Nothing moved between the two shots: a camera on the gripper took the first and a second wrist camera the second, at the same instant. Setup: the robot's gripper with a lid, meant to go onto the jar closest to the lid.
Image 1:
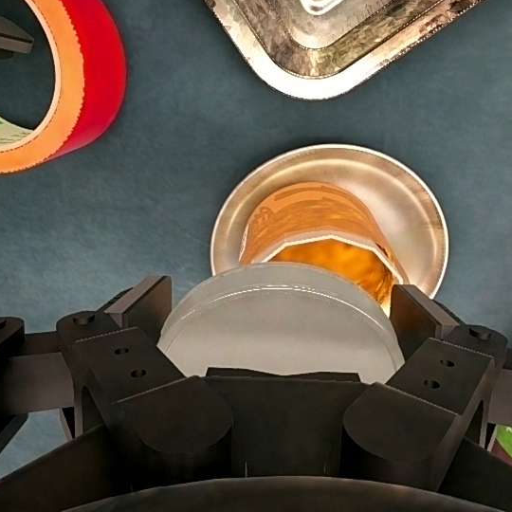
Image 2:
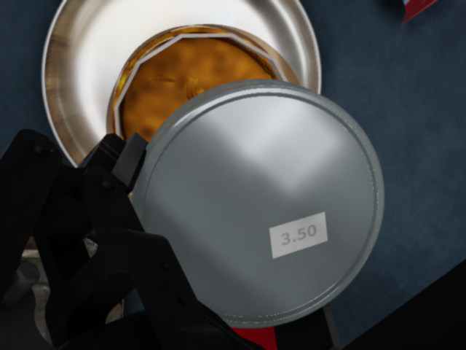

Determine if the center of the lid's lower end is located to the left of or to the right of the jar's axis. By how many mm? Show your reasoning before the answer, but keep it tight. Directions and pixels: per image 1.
Leading end at [277, 365], jar at [322, 311]
Gap along the axis ≈ 41.0 mm
Pushed straight on, it lands at [278, 298]
Its miss has a component of 42.3 px left
Scale that way ≈ 2.2 px/mm
Offset = 42.3 / 2.2 = 19.2 mm
So: Left, 19.2 mm
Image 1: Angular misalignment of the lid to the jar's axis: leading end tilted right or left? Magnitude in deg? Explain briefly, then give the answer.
Leading end at [277, 365]
10 mm back along its center line: [277, 388]
If it were straight, that would be at [277, 387]
The difference has a component of 0.1 px right
At about 3.01 px/mm, that's 0.1 / 3.01 = 0.0 mm
Its back end leans asin(0.0 / 10) = 0° that way
So: 0°
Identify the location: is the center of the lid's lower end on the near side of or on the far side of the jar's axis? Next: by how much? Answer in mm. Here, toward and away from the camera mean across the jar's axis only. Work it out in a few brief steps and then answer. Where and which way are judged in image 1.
Image 1: leading end at [277, 365], jar at [322, 311]
Image 2: leading end at [255, 201], jar at [209, 129]
Let g be the gap along the axis, d the offset away from image 1's camera, and s the offset to the right in image 1
s ≈ -19.3 mm
In image 1 it looks 16.3 mm out along the axis: 0.6 g + 0.8 d + 0.07 s = 16.3
In image 2 it looks -1.3 mm across the axis (right is positive): 0.94 d - 0.35 s = -1.3
Solving: g = 40.8 mm, d = -8.6 mm
So: Near side, 8.6 mm
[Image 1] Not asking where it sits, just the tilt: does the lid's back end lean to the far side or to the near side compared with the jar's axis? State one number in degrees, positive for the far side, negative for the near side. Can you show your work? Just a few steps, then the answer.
If it were straight, the lid would be seen about 43° from end-on
It's seen about 44° from end-on
Its back end leans 44 - 43 = 1° to the far side, so its leading end points to the near side
So: 1
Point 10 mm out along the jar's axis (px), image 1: [324, 325]
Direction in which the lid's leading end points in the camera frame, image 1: [0.01, -0.38, 0.93]
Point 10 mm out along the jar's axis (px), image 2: [212, 133]
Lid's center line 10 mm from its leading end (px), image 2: [262, 211]
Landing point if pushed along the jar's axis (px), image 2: [234, 170]
